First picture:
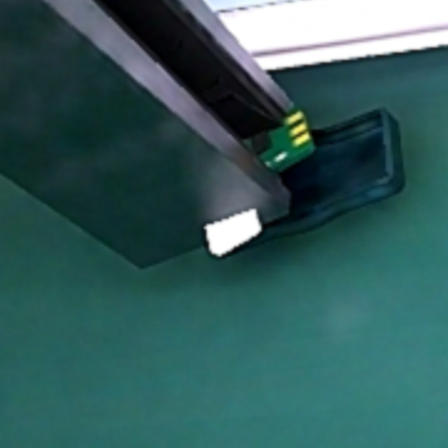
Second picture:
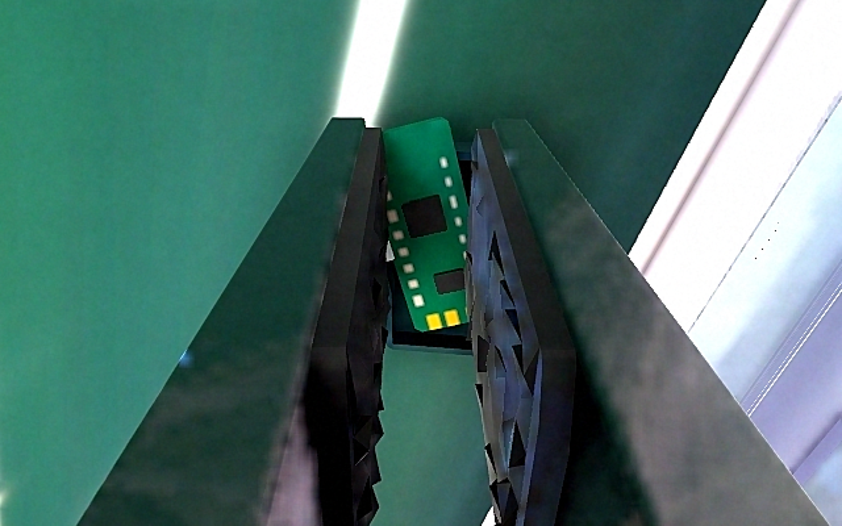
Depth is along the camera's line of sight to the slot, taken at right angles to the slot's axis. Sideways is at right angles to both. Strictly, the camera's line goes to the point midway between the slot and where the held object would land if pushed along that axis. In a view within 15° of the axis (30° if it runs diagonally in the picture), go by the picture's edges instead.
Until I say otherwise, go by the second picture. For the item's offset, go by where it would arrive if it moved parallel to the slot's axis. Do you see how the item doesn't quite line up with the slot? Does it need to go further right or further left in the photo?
It needs to go further right.
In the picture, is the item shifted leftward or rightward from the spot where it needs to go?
It's shifted leftward.
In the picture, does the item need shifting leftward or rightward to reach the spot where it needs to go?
It needs shifting rightward.
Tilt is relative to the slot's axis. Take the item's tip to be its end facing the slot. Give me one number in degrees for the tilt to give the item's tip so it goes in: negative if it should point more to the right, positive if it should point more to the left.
-7°
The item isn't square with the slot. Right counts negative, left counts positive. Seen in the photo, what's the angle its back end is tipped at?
-7°
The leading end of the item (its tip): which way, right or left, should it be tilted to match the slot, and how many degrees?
Right, 7°
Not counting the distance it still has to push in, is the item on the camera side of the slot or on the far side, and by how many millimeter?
On the camera side, 8 mm.
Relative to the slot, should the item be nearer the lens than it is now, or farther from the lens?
Farther
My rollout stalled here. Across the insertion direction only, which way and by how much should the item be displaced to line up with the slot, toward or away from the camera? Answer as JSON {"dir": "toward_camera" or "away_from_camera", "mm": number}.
{"dir": "away_from_camera", "mm": 8}
